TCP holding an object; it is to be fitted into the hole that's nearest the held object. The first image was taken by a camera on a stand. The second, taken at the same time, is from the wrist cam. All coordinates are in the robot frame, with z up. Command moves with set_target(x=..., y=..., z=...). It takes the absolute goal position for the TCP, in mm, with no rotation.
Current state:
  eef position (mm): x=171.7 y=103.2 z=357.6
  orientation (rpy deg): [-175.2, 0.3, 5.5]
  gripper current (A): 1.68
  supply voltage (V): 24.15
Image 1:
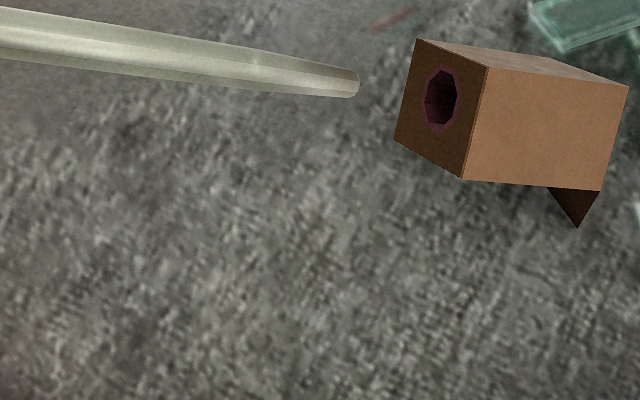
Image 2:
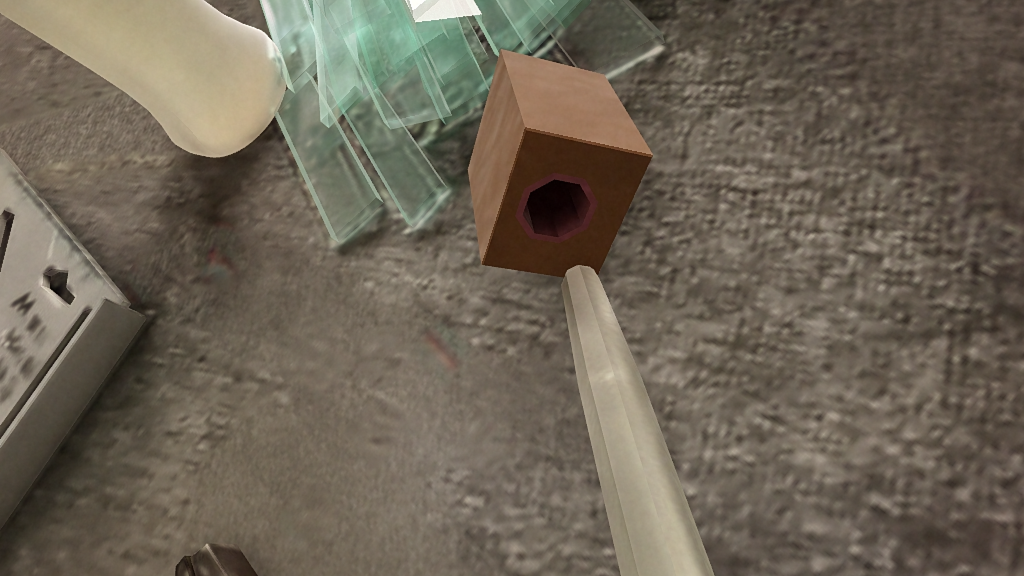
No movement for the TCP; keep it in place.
set_target(x=171.7, y=103.2, z=357.6)
